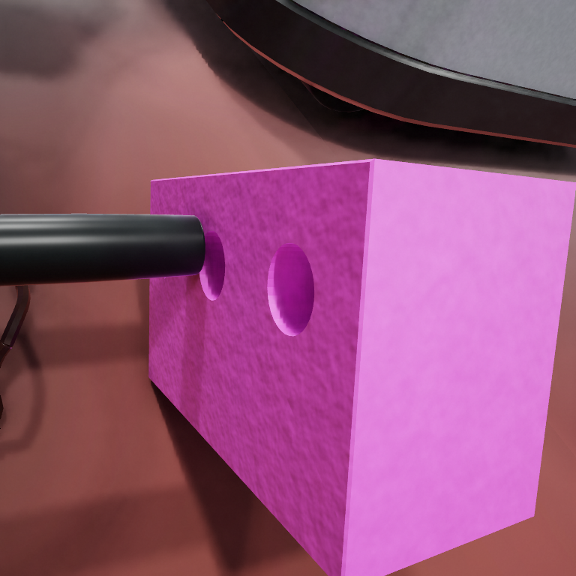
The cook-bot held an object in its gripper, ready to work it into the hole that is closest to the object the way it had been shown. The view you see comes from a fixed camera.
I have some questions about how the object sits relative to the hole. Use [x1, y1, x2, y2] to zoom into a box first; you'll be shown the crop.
[0, 100, 350, 450]
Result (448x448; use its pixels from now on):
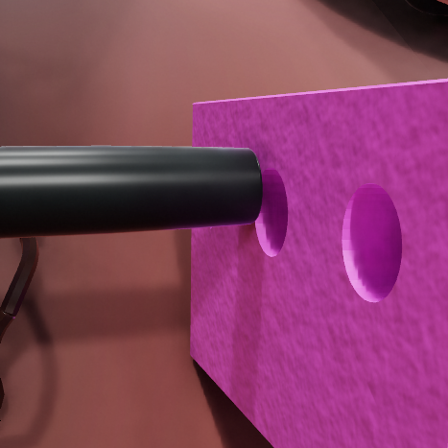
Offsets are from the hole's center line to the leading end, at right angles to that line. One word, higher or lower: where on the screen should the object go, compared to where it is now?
lower
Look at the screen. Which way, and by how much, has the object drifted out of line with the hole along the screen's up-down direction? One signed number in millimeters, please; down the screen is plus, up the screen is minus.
-6.5 mm
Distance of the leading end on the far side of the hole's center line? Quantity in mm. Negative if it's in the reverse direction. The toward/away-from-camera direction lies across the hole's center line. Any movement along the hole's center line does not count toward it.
11.2
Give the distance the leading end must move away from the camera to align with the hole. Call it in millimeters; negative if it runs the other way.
-11.2
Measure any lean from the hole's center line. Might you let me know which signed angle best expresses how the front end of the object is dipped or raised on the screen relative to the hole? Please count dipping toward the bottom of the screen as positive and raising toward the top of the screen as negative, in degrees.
-2°
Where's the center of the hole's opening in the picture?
(270, 212)
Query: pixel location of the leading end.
(251, 186)
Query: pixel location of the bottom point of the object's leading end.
(253, 224)
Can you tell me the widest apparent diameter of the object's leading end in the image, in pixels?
76 px
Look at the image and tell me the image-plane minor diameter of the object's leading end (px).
23 px
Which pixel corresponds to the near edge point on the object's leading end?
(263, 185)
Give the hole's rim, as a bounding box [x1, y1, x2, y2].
[254, 167, 287, 256]
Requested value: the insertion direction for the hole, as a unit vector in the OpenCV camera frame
[0.87, -0.03, 0.50]
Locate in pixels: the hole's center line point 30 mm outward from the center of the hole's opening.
(143, 213)
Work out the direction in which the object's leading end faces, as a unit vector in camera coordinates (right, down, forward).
[0.89, -0.06, 0.46]
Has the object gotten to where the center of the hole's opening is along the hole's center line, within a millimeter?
yes
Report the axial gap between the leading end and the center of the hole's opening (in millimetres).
0.7 mm
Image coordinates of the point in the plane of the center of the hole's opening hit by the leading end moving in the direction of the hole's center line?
(253, 186)
